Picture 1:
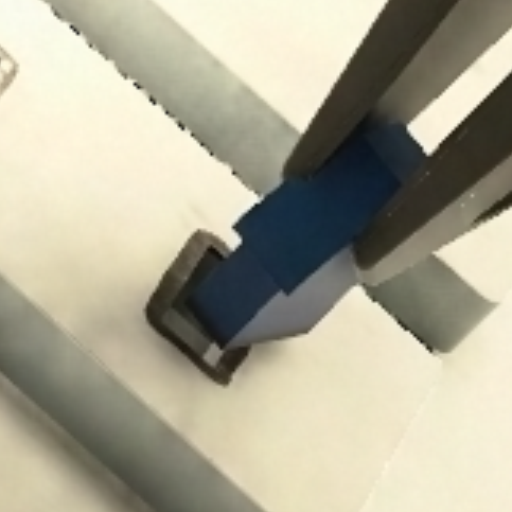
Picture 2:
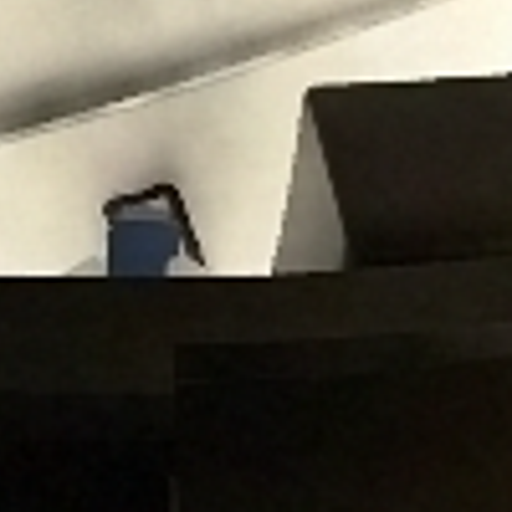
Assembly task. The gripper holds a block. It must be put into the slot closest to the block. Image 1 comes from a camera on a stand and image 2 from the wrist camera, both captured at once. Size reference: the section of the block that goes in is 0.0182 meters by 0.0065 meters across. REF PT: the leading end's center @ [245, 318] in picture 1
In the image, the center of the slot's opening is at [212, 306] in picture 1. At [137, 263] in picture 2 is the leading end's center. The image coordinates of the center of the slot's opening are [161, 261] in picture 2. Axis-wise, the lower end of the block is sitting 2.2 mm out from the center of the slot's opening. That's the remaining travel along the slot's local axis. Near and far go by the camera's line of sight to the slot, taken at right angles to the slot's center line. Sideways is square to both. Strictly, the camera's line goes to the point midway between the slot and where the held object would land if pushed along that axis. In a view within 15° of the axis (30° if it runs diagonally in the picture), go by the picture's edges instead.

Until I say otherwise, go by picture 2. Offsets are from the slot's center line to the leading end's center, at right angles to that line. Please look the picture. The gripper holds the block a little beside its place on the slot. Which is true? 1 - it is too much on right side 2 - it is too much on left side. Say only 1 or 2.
2
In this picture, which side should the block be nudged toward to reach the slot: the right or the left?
It should be nudged toward the right.
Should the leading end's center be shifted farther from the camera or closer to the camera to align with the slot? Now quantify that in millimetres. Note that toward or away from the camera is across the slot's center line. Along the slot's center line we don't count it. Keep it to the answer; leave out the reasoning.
0 mm
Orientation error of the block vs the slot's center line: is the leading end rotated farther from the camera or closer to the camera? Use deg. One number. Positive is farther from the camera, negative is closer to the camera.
-4
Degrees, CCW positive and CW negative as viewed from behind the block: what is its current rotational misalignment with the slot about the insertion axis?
-23°
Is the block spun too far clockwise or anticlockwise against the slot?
clockwise
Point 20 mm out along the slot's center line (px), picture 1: [333, 183]
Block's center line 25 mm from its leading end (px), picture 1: [401, 158]
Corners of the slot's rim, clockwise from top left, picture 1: [209, 243], [263, 292], [214, 369], [159, 320]
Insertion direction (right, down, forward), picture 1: [-0.59, 0.63, 0.51]
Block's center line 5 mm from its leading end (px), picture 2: [137, 275]
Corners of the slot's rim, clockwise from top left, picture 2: [116, 210], [166, 195], [206, 310], [156, 324]
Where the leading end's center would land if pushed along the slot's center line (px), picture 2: [138, 259]
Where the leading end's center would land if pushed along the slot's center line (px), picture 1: [231, 331]
